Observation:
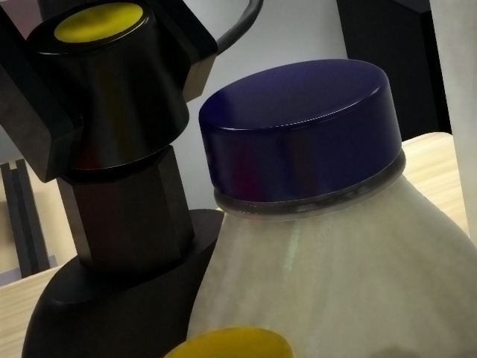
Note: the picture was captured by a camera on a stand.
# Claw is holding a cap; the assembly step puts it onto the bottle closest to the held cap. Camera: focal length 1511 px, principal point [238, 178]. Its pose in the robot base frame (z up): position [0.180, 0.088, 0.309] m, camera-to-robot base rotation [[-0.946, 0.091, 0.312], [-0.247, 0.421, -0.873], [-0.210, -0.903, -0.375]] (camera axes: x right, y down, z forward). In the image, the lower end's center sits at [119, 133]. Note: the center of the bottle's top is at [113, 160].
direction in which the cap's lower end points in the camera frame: [0.22, 0.85, 0.47]
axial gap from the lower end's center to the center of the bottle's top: 4.7 mm
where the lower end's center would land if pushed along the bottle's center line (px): [124, 152]
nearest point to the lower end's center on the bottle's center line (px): [108, 140]
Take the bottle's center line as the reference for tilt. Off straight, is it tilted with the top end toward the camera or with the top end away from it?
Top toward
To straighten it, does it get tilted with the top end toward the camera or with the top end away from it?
Top away
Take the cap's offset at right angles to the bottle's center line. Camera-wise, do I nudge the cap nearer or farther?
nearer
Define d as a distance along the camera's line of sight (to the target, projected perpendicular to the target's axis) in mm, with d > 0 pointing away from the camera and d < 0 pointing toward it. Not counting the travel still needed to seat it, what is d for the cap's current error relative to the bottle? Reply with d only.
3.1
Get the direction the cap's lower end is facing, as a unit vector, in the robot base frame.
[0.02, -0.11, -0.99]
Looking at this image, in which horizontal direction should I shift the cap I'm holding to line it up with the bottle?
To the left.
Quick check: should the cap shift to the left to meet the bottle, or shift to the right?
It should shift to the left.
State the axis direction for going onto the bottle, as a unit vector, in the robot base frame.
[0.00, 0.00, -1.00]
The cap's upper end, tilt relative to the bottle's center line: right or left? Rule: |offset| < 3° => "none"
none
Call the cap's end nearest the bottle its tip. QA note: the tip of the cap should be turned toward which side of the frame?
Left
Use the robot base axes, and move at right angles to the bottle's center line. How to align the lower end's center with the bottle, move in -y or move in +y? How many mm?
3.9 mm +y
